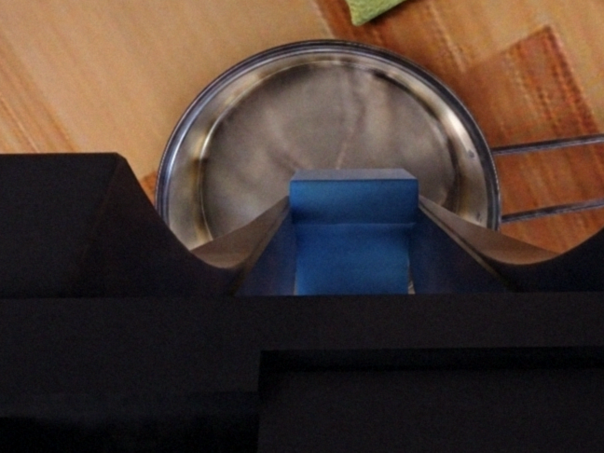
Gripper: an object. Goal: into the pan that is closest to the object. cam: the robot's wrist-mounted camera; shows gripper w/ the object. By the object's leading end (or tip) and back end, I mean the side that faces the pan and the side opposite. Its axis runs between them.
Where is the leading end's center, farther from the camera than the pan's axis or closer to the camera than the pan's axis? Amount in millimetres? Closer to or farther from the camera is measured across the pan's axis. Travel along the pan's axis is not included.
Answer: Farther, 15.3 mm

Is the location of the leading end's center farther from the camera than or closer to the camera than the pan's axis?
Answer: Farther
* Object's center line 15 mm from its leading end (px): (353, 290)
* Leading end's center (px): (351, 274)
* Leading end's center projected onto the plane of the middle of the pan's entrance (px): (350, 268)
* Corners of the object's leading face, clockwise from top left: (296, 169), (404, 167), (403, 375), (300, 377)
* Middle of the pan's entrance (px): (327, 217)

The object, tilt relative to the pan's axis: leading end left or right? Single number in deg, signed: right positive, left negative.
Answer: -1
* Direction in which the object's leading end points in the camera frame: [0.00, -0.12, 0.99]

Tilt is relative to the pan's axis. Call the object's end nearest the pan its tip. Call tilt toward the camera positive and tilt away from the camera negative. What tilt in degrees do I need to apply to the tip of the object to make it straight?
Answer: +6°

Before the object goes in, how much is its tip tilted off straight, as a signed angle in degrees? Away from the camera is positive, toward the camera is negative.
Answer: +6°
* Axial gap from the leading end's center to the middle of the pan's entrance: 5.3 mm
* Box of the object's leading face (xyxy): [296, 167, 404, 377]
